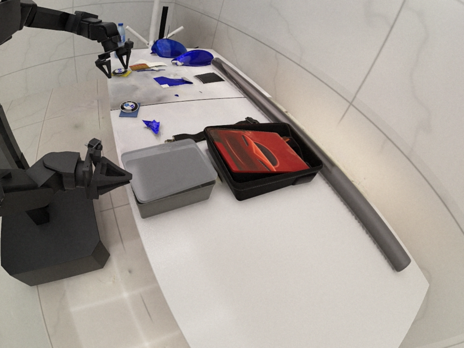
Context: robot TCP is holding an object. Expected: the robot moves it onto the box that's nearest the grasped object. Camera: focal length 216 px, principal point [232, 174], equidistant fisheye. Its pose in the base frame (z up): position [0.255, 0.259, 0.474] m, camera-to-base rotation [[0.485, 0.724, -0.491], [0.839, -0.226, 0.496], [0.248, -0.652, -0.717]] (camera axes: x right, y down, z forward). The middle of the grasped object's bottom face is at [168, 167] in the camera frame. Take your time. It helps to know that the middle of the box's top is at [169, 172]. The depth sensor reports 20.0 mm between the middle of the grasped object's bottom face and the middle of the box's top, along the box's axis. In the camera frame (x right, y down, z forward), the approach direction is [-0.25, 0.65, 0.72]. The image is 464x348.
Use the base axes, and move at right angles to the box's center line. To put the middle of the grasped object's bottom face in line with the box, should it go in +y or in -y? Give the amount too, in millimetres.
Unclear from this view: somewhere between 4.0 mm -y and 7.0 mm +y. A closer look or another angle would help.

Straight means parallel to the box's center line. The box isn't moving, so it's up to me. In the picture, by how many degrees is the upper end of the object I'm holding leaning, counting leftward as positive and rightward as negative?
-5.7°

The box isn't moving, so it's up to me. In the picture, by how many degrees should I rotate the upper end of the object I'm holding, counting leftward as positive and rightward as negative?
5.7°

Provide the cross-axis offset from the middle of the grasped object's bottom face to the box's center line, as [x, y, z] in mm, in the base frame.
[-0.7, 2.1, 0.0]

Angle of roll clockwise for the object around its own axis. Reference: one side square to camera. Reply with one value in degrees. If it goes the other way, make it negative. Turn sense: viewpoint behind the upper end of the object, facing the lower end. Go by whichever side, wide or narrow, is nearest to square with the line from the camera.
-33.7

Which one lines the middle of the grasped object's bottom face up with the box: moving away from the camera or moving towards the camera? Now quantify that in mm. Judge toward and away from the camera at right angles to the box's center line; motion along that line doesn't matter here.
Hard to tell from this view: somewhere between 8.0 mm towards and 5.0 mm away. I'd look again from closer, or from another side.

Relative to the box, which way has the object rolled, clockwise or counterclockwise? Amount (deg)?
counterclockwise, 6.5 deg

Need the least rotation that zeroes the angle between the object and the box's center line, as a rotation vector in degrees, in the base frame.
[5, -3, 0]

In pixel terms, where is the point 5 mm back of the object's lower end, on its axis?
[169, 165]

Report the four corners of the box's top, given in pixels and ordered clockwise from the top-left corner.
[124, 161], [195, 146], [217, 183], [137, 206]

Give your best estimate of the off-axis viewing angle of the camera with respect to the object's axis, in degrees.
41.8 deg

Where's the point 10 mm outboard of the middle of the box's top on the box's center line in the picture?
[169, 169]

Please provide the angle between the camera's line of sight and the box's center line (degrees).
41.2 deg

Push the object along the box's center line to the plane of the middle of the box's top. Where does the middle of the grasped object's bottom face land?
[168, 172]
